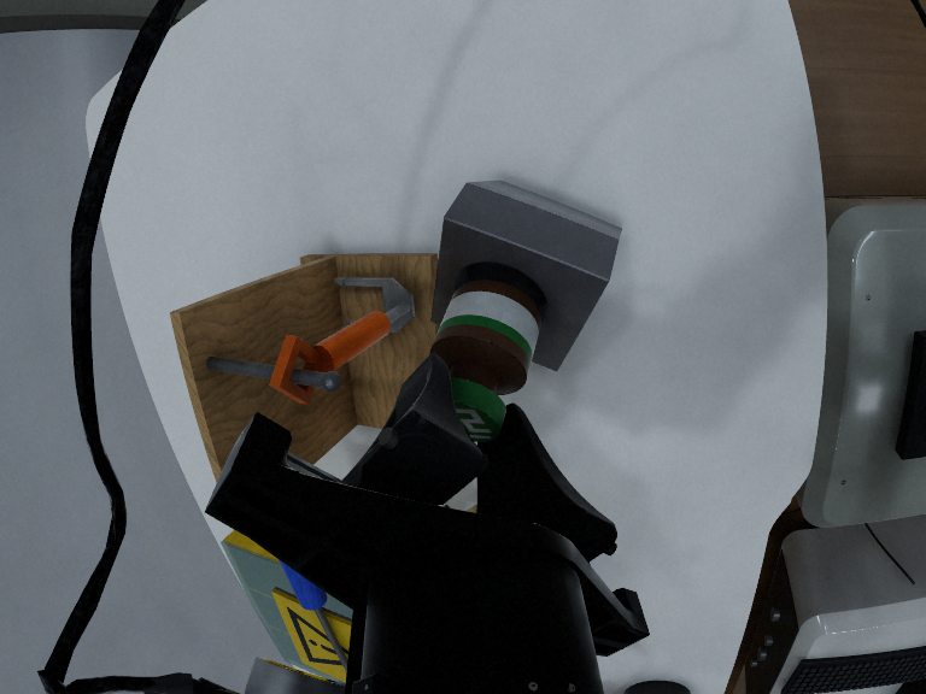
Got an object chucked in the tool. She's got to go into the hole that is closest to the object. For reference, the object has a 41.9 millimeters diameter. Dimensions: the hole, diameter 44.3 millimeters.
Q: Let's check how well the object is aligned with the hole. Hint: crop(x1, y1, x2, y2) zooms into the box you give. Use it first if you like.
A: crop(370, 200, 640, 470)
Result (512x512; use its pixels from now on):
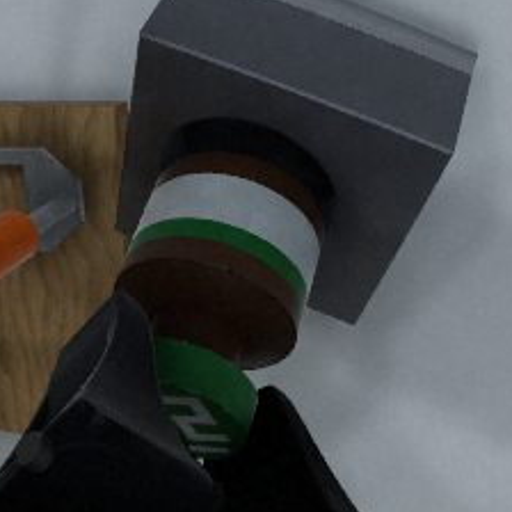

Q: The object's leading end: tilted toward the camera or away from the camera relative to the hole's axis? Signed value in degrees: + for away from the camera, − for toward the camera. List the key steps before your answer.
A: Leading end at (239, 210)
50 mm back along its center line: (179, 388)
If it were straight, that would be at (162, 383)
The difference has a component of 1.6 px toward the camera
At about 2.08 px/mm, that's 1.6 / 2.08 = 0.8 mm
Its tail end leans asin(0.8 / 50) = 1° that way, so its leading end points away from the camera
Answer: 1

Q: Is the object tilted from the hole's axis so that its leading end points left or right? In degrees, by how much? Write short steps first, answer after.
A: Leading end at (239, 210)
50 mm back along its center line: (179, 388)
If it were straight, that would be at (162, 383)
The difference has a component of 17.1 px right
At about 4.77 px/mm, that's 17.1 / 4.77 = 3.6 mm
Its tail end leans asin(3.6 / 50) = 4° that way, so its leading end points left
Answer: 4° left

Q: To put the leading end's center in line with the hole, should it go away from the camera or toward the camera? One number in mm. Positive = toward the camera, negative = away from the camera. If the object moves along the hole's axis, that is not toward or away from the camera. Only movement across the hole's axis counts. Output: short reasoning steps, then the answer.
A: Leading end at (239, 210), hole at (246, 187)
Gap along the axis ≈ 4.1 mm
Pushed straight in, it lands at (245, 198)
Its miss has a component of 10.8 px away from the camera
Scale that way ≈ 2.61 px/mm
Offset = 10.8 / 2.61 = 4.1 mm
Answer: 4.1

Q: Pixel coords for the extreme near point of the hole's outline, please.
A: (272, 128)
